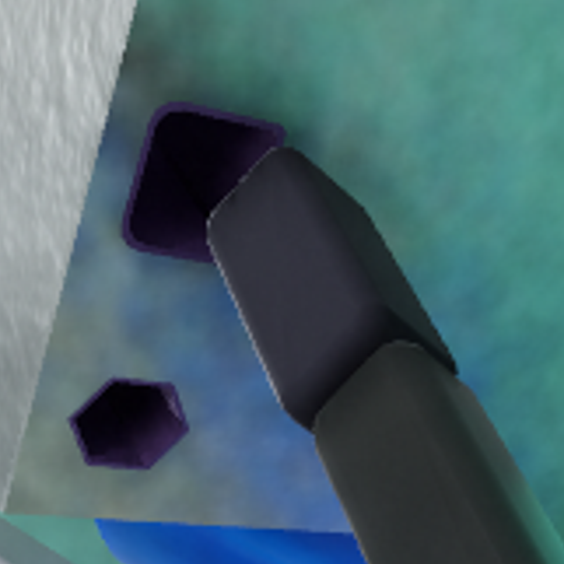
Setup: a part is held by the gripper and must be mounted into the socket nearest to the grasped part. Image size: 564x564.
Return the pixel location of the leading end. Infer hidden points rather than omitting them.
(278, 212)
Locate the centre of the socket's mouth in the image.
(201, 186)
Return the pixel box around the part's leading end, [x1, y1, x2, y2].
[196, 131, 358, 288]
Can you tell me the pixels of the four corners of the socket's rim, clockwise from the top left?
(161, 105), (279, 132), (238, 261), (123, 241)
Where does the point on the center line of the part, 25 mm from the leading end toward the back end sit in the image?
(338, 329)
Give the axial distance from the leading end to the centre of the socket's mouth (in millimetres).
3.6
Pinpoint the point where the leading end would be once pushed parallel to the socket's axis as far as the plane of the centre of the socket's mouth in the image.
(263, 191)
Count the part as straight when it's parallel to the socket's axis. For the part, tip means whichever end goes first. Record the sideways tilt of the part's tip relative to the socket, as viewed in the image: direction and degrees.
Right, 3.9°
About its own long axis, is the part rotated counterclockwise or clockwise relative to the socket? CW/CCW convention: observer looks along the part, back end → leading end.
clockwise
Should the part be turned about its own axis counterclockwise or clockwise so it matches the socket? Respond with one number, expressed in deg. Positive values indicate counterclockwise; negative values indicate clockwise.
25.4
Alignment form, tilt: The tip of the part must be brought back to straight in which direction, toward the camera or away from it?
The tip must be brought back 13.8° toward the camera.
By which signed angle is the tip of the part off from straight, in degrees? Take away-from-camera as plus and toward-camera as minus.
+13.8°
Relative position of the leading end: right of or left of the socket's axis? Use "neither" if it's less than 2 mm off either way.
right
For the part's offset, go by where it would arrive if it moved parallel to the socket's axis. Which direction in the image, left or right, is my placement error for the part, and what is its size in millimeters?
Right, 4.6 mm
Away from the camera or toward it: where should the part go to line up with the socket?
Toward it
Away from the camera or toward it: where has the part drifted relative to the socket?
Away from it
